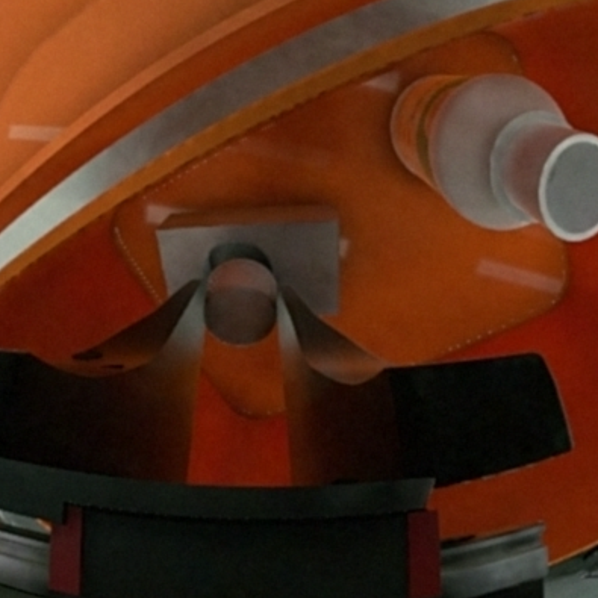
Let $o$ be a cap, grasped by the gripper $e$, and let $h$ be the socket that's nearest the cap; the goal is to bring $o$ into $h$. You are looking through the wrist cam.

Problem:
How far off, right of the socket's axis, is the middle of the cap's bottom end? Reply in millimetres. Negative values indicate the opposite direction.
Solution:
3.7

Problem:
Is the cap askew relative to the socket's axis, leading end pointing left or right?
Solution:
Left

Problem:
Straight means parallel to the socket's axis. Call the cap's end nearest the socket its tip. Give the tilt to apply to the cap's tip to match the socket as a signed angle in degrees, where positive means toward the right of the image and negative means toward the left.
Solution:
+6°

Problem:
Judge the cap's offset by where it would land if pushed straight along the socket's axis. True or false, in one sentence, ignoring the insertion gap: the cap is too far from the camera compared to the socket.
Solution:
True, it is too far from the camera.

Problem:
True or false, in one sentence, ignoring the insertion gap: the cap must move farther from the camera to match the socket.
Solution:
False, it must not move farther from the camera.

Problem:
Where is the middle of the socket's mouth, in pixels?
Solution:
(237, 273)

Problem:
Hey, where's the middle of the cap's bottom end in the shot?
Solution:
(241, 290)

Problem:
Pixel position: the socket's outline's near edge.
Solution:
(247, 241)

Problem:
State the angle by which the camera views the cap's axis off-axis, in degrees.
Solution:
30°

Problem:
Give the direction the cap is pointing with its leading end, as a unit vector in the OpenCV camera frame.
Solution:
[0.01, -0.49, 0.87]

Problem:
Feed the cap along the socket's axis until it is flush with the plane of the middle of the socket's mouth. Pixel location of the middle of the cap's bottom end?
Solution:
(243, 284)

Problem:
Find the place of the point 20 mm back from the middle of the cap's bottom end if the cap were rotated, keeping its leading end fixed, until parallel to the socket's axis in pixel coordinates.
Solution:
(233, 316)

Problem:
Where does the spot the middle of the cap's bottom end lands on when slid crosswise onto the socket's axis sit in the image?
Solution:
(235, 278)
